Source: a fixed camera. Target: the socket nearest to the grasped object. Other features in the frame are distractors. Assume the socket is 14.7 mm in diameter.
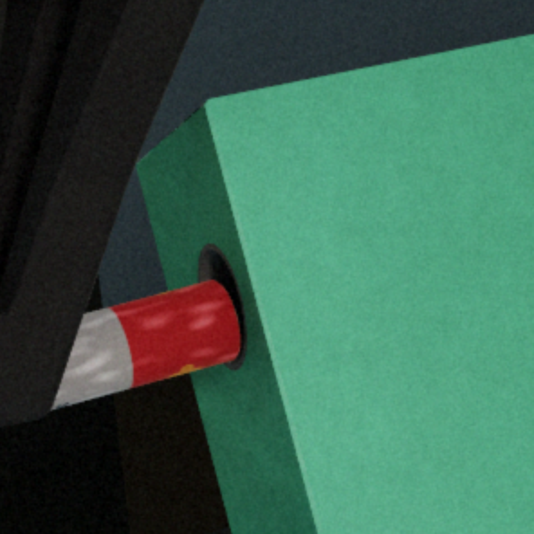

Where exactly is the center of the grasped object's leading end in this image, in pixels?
[233, 316]
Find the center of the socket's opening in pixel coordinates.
[221, 307]
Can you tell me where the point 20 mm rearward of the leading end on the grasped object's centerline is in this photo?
[83, 357]
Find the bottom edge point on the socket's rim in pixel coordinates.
[234, 364]
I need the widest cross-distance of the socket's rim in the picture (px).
117 px
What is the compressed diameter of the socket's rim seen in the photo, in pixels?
38 px
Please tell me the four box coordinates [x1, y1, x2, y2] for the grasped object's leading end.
[218, 277, 249, 356]
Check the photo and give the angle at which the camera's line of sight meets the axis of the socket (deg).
71 degrees
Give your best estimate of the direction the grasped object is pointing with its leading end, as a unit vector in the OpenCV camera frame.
[0.94, -0.25, 0.23]
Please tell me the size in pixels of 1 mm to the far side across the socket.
2.6
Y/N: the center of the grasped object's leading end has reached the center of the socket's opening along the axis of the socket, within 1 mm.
yes
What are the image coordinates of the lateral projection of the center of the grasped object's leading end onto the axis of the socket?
[217, 307]
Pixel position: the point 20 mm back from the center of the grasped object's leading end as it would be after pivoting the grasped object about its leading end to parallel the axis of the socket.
[83, 349]
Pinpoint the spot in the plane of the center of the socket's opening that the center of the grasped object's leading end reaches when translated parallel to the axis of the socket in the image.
[237, 316]
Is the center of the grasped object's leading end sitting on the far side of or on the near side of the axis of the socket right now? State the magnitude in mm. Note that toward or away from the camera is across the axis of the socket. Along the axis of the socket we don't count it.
near side, 5.2 mm
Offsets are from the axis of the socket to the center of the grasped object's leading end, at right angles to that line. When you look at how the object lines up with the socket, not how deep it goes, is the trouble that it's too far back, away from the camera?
No
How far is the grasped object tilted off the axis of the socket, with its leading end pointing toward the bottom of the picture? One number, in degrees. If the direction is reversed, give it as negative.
-3
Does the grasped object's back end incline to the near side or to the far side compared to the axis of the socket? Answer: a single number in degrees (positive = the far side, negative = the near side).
2
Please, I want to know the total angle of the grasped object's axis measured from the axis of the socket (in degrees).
3 degrees
